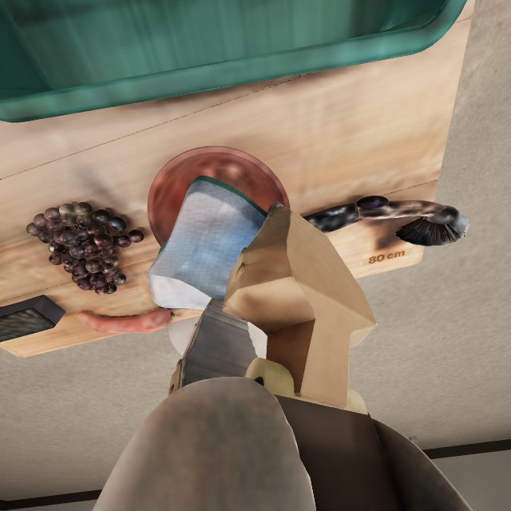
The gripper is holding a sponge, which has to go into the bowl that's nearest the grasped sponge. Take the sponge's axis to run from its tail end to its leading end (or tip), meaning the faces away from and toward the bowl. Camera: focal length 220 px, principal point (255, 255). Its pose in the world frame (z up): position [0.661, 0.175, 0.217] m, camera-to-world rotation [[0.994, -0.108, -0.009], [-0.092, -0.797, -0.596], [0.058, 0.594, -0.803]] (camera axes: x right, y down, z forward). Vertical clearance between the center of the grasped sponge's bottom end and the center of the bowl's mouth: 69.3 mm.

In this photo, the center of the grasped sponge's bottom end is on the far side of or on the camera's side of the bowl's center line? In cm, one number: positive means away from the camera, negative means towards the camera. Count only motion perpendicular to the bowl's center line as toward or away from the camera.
-1.93
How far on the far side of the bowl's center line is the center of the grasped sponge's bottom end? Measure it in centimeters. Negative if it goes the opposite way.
-1.93
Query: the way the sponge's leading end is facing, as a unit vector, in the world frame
[-0.02, 0.02, -1.00]
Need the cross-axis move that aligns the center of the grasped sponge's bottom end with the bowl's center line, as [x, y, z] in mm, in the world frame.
[-30.9, -14.0, 0.0]
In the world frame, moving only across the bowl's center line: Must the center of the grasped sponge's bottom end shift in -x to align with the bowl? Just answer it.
yes
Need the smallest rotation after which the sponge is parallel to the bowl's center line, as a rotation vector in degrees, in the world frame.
[-1, -1, 0]
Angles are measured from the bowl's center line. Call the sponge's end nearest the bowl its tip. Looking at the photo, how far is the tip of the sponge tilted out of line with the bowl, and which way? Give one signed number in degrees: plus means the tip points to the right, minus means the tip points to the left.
-2°
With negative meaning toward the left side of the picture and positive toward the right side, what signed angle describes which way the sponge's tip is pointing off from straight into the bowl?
-2°
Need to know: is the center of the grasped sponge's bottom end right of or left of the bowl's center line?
right
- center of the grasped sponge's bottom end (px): (252, 248)
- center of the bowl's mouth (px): (221, 225)
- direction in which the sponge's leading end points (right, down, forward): [-0.08, -0.61, 0.79]
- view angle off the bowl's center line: 29°
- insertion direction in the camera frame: [-0.06, -0.59, 0.80]
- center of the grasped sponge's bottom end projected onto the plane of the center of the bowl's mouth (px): (249, 209)
